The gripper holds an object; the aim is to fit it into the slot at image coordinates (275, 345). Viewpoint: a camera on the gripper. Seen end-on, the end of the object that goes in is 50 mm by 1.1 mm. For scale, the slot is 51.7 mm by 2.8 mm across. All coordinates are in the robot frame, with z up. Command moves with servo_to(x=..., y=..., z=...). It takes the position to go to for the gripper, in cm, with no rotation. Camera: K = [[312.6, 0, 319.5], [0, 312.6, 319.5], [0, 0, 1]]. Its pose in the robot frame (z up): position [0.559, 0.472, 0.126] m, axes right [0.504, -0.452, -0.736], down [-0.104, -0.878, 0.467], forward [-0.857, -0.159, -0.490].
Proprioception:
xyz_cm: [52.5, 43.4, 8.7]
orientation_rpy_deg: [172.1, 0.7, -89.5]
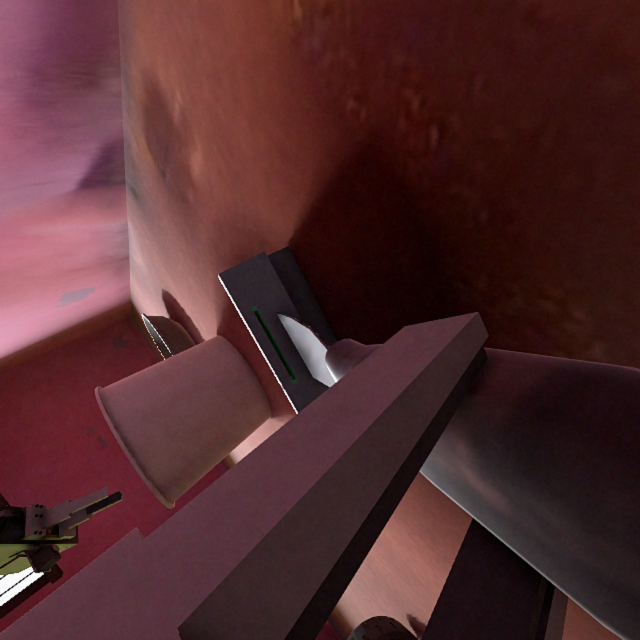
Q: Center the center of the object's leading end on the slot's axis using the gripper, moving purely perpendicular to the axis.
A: servo_to(x=52.2, y=44.0, z=9.8)
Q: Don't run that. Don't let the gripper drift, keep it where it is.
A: servo_to(x=52.5, y=43.4, z=8.7)
